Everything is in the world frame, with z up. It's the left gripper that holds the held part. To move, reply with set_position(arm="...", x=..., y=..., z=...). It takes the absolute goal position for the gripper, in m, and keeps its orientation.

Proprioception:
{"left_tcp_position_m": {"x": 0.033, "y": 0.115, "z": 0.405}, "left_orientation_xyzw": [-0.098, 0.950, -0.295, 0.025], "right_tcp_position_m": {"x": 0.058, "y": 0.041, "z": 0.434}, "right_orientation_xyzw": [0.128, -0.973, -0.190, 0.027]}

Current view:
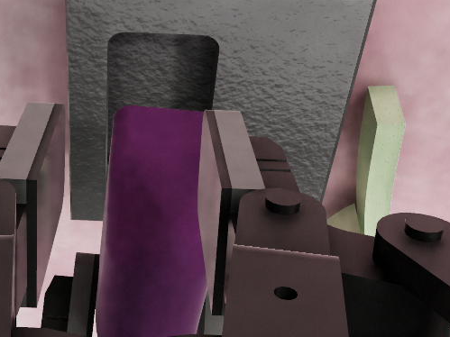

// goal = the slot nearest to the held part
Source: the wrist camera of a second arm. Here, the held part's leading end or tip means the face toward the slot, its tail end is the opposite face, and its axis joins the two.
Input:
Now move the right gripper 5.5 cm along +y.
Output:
set_position(arm="right", x=0.058, y=0.096, z=0.434)
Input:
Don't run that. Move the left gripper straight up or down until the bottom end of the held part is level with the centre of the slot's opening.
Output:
set_position(arm="left", x=0.033, y=0.115, z=0.379)
